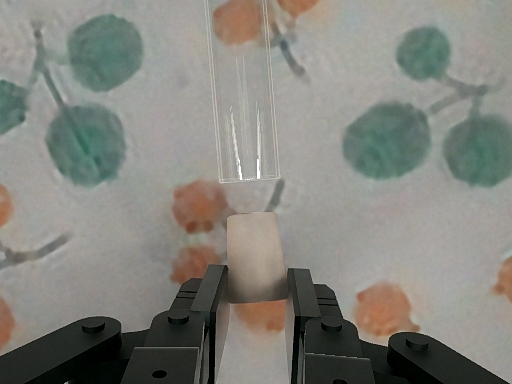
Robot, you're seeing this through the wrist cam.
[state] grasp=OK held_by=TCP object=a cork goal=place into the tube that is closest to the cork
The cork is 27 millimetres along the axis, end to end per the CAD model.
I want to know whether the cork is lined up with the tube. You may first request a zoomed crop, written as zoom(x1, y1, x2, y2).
zoom(140, 130, 340, 330)
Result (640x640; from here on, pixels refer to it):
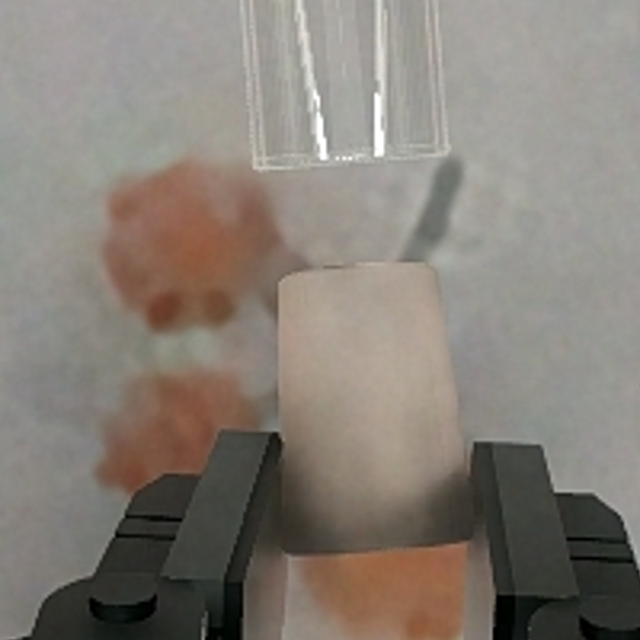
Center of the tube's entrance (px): [351, 162]
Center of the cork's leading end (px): [358, 272]
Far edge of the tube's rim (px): [351, 162]
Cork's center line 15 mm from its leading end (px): [369, 423]
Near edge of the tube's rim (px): [351, 162]
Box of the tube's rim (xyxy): [265, 155, 437, 169]
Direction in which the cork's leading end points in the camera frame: [-0.08, -0.98, 0.16]
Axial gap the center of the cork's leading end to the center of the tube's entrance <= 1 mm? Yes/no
No
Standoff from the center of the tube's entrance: 11.1 mm
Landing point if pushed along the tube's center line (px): [349, 162]
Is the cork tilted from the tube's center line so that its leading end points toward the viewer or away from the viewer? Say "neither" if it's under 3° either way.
Away
